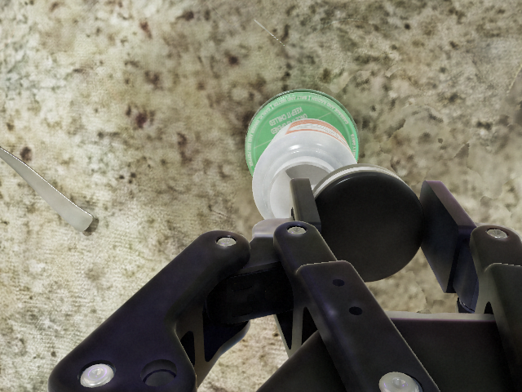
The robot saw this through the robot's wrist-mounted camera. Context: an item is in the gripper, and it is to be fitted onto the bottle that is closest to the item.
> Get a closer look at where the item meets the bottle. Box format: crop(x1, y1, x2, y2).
crop(230, 80, 490, 340)
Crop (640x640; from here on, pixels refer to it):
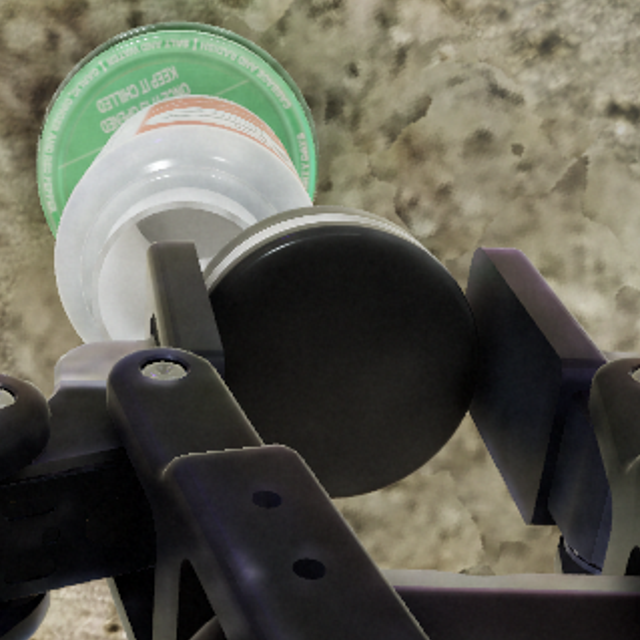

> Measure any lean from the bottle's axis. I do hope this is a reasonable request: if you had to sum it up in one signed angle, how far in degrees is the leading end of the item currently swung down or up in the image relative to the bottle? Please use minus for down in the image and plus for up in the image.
+3.1°

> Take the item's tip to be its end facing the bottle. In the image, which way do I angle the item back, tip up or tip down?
Tip down

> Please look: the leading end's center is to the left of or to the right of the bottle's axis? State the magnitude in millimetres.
Right, 19.9 mm

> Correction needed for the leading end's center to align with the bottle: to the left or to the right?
Left
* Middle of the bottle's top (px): [184, 294]
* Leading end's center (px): [317, 336]
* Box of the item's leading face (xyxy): [183, 205, 453, 458]
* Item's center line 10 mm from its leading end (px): [329, 359]
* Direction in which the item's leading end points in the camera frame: [0.03, -0.29, 0.96]

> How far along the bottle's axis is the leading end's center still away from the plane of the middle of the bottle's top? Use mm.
Hard to tell when looking along the axis: probably 16 to 36 mm. A look from the side would settle it.
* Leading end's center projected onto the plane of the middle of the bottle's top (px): [305, 301]
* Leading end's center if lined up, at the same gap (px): [182, 328]
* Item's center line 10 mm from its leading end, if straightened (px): [323, 356]
